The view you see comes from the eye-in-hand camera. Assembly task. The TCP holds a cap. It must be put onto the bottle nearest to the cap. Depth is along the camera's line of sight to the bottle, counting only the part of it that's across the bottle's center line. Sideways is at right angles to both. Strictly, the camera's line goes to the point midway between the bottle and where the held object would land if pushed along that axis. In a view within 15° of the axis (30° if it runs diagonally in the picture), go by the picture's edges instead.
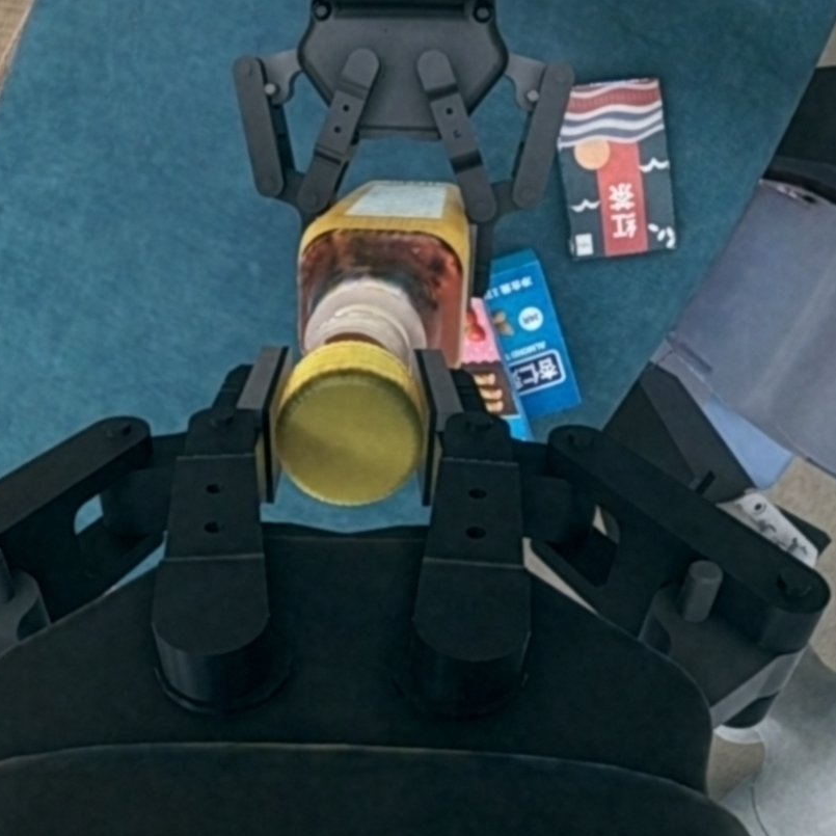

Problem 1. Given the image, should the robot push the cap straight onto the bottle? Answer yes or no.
No. Swing the cap's tail end 7° left and 5° to the far side, pivoting on its leading end. Shift the cap 2.2 mm left and 1.6 mm to the near side. Then slide it straight on.

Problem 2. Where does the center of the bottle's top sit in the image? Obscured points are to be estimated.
(353, 373)

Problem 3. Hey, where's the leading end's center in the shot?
(350, 403)

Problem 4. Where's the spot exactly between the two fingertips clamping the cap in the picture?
(351, 394)

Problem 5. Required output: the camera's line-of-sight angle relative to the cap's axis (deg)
23°

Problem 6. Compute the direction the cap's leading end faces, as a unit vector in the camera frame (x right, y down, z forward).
[0.01, -0.23, 0.97]

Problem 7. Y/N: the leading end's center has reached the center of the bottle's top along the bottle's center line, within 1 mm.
no

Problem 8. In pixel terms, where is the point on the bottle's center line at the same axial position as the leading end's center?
(344, 394)

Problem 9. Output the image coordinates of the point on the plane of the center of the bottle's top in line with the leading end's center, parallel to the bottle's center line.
(359, 382)
